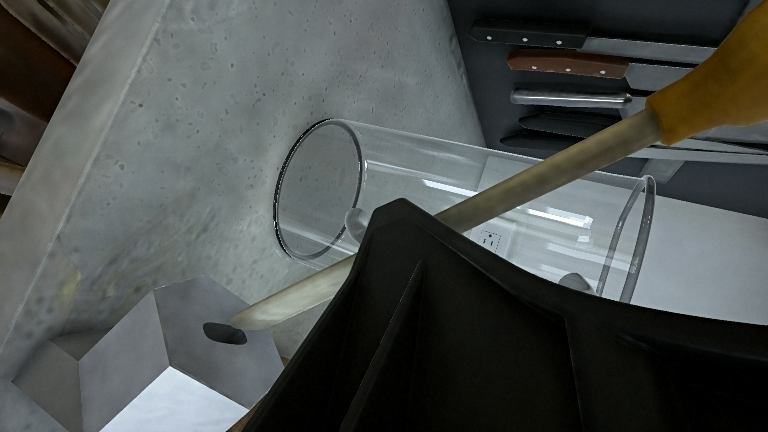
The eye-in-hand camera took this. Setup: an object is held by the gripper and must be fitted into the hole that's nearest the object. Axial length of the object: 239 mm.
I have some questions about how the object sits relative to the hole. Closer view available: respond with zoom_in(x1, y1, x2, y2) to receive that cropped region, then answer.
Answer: zoom_in(150, 170, 390, 410)
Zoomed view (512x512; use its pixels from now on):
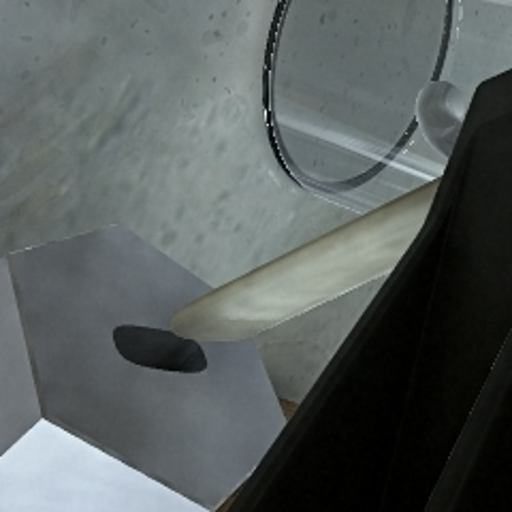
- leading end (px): (204, 328)
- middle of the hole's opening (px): (162, 349)
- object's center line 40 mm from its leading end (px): (356, 253)
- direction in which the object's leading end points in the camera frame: [-0.78, 0.43, 0.46]
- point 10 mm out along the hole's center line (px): (199, 314)
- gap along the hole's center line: 7.5 mm
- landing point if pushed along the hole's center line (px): (176, 353)
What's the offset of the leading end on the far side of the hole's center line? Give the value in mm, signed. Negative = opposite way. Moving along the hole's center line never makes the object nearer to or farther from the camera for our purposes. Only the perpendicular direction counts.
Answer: 2.3
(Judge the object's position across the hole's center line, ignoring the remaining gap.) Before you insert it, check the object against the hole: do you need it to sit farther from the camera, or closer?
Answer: Closer
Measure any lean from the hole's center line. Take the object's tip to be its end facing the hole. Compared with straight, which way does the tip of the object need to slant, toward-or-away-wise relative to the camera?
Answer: Toward the camera
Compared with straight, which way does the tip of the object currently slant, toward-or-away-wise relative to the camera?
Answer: Away from the camera
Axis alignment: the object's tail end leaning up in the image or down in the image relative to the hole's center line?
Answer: down
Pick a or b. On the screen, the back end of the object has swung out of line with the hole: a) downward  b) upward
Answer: a
